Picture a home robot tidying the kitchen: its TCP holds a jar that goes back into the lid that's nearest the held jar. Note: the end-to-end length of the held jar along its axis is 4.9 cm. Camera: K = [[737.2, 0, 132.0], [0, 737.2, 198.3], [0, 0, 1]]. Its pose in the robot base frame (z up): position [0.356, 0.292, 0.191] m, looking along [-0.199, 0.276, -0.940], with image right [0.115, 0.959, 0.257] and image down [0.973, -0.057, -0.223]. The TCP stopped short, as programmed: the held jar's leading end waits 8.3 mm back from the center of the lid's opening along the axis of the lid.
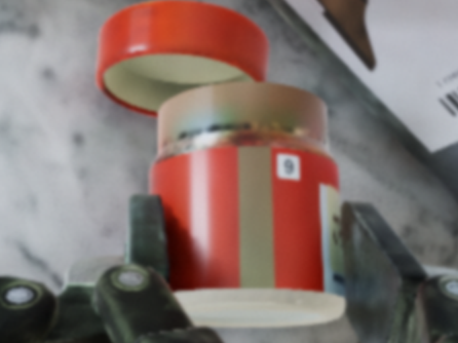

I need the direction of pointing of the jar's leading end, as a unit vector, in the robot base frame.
[-0.99, 0.14, -0.01]
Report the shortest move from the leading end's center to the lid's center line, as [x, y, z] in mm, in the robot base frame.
[-2.7, -12.5, -10.8]
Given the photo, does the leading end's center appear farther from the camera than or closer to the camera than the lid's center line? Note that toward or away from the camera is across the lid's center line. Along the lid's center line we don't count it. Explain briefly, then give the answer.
Leading end at x=241, y=115, lid at x=179, y=89
Gap along the axis ≈ 8.3 mm
Pushed straight in, it lands at x=242, y=83
Its miss has a component of 9.9 px closer to the camera
Scale that way ≈ 1.64 px/mm
Offset = 9.9 / 1.64 = 6.0 mm
Answer: Closer
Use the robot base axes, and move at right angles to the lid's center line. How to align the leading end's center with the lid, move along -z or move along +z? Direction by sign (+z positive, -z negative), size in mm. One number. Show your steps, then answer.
Move right ≈ -15.6 mm, along [0.20, 0.92, 0.33]
Move farther from the camera ≈ 6.1 mm, along [0.07, 0.32, -0.94]
z: -15.6 × 0.33 + 6.1 × -0.94 = -10.9 mm
Answer: -10.9
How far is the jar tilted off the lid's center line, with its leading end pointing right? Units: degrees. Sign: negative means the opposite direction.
-4
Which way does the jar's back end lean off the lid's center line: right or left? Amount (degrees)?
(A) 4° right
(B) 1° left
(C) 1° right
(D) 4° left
A
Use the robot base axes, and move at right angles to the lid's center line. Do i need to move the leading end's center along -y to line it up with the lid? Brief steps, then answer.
Move right ≈ -15.6 mm, along [0.20, 0.92, 0.33]
Move farther from the camera ≈ 6.1 mm, along [0.07, 0.32, -0.94]
y: -15.6 × 0.92 + 6.1 × 0.32 = -12.4 mm
Answer: Yes
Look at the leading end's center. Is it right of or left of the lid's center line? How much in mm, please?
Right, 15.6 mm
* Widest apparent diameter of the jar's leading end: 169 px
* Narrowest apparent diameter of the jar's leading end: 61 px
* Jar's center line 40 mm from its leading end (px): x=244, y=279
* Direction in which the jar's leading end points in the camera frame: [0.02, -0.97, 0.25]
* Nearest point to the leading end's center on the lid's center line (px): x=177, y=120
